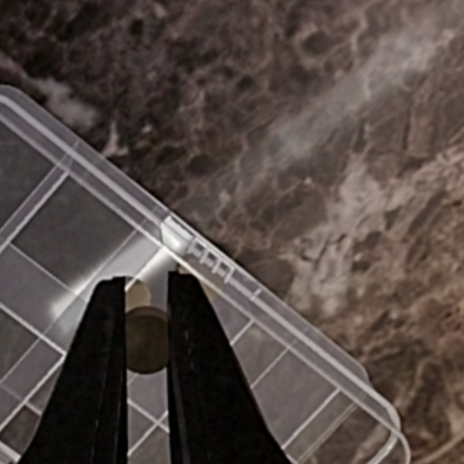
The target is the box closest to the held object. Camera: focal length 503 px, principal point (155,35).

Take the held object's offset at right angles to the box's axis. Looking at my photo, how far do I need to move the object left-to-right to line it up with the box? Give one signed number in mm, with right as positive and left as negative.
+3 mm

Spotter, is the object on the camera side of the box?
Yes

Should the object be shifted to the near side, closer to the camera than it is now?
No

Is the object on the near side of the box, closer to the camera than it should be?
Yes
